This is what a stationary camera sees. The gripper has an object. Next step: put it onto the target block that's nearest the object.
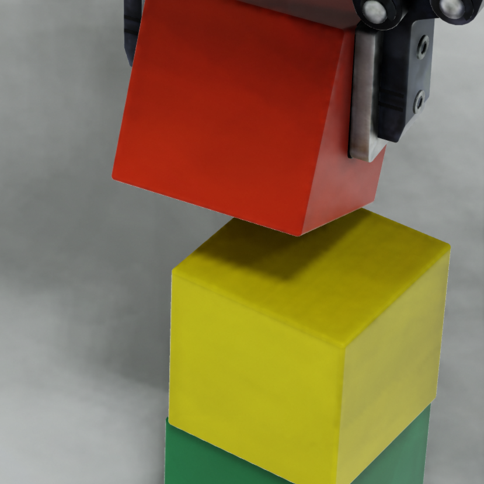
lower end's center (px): x=244, y=191
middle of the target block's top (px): x=312, y=255
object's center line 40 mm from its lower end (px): x=277, y=30
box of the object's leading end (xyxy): [109, 149, 374, 238]
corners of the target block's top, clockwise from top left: x=168, y=268, x=283, y=172, x=453, y=243, x=343, y=346
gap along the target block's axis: 14.6 mm
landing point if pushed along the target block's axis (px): x=242, y=240
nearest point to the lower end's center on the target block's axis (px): x=315, y=207
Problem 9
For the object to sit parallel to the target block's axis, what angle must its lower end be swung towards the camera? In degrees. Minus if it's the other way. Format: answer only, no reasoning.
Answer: -21
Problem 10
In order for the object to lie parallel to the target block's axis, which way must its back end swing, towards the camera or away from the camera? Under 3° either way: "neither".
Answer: towards
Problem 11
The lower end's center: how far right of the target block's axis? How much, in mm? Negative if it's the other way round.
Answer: -17.0
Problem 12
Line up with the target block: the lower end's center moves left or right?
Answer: right
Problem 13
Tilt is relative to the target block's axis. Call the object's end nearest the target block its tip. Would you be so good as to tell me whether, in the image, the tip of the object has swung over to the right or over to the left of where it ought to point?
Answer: It has swung 9° over to the left.
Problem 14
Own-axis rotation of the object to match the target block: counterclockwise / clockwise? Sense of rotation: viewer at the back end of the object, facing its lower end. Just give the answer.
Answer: clockwise
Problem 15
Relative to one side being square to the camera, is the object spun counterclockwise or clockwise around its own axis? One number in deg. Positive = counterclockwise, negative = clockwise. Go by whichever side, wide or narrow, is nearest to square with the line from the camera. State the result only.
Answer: -21
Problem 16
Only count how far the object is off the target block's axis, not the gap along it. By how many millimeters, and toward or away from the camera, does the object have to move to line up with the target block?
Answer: 4.7 mm toward the camera.
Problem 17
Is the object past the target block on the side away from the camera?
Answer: Yes
